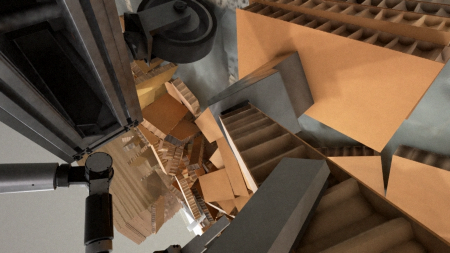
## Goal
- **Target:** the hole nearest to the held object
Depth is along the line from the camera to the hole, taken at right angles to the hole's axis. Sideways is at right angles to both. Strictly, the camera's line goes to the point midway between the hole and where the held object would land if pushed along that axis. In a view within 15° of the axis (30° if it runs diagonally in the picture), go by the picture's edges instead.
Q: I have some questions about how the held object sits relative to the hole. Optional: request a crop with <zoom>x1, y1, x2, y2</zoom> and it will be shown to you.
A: <zoom>180, 70, 300, 190</zoom>
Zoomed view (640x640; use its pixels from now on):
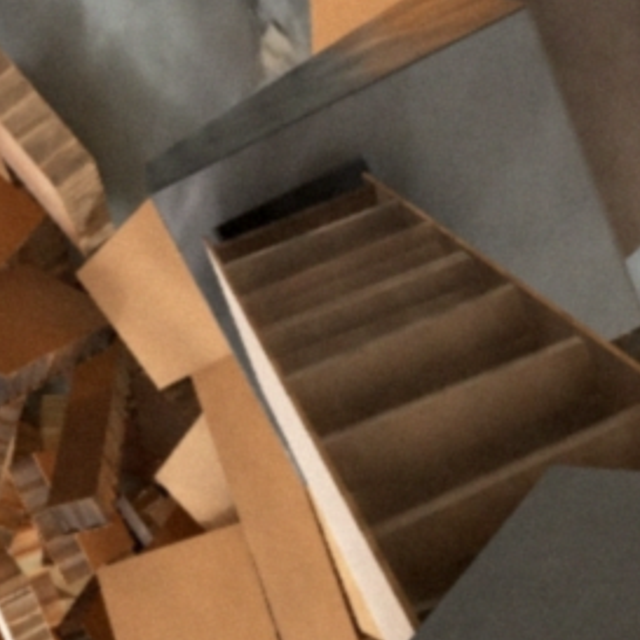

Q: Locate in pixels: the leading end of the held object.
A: (311, 281)

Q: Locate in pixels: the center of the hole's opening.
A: (326, 264)

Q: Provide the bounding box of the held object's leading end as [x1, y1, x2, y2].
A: [202, 171, 415, 386]

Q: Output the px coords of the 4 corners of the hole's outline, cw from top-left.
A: (211, 228), (369, 150), (436, 297), (285, 371)

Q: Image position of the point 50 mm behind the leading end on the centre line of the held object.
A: (410, 406)

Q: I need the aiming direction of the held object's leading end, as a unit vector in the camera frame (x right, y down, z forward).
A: [-0.16, -0.29, 0.94]

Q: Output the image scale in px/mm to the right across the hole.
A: 6.5

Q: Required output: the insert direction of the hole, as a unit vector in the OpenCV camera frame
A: [-0.10, -0.33, 0.94]

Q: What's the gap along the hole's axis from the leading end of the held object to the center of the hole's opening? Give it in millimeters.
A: 4.8 mm

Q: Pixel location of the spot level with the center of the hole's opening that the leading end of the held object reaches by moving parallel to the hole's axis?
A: (306, 271)

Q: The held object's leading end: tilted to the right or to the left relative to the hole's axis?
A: left

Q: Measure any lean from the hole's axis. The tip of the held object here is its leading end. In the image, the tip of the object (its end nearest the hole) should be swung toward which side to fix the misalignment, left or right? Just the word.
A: right

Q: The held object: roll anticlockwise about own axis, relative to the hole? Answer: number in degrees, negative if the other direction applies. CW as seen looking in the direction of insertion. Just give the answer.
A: -6.0

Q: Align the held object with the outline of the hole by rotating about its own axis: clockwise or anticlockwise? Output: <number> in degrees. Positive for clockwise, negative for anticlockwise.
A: -6.0

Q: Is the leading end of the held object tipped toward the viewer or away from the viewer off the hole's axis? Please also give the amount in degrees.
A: away, 0.8°

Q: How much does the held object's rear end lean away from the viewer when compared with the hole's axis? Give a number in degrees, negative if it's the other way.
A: -0.8

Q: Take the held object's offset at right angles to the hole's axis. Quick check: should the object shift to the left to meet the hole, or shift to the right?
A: It should shift to the right.

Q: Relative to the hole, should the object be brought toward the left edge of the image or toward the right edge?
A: It should be brought toward the right edge.
